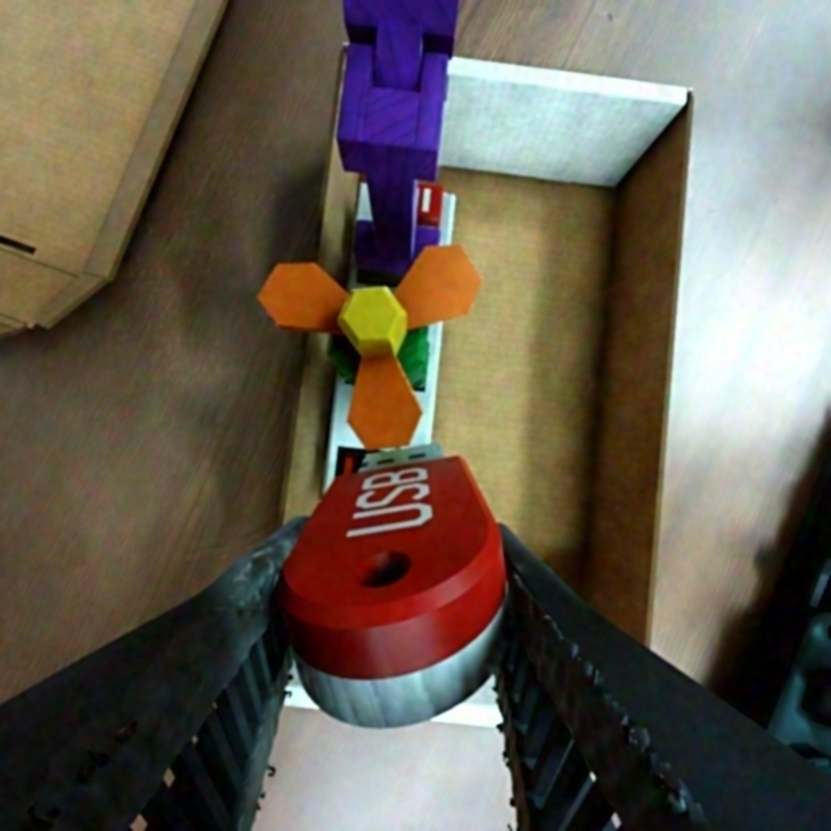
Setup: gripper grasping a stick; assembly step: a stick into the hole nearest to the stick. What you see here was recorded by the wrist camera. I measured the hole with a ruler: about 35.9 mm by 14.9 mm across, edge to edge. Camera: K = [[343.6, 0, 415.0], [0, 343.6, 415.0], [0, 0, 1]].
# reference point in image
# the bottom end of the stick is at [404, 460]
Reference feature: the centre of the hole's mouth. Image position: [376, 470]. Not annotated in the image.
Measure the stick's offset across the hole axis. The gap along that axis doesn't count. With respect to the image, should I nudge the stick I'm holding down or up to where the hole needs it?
down
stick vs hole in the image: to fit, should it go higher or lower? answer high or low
low
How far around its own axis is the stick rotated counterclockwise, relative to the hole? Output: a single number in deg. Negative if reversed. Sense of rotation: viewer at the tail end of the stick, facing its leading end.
16.0
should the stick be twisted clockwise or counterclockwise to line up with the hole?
clockwise
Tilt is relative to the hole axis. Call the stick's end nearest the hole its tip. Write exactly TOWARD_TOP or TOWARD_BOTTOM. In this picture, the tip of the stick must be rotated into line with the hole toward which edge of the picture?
TOWARD_BOTTOM
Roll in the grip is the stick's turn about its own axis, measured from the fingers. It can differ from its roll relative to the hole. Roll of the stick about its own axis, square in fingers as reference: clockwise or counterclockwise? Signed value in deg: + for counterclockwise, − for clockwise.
12.2
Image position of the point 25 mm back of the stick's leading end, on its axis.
[403, 480]
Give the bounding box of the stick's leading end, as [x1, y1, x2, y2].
[366, 441, 443, 479]
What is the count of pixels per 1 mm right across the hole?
1.9
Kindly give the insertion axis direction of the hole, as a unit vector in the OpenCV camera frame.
[-0.02, 0.05, 1.00]
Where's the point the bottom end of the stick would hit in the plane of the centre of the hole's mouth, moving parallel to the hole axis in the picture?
[405, 456]
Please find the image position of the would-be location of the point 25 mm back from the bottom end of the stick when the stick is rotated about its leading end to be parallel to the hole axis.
[404, 466]
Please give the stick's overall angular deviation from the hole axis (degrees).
12.6
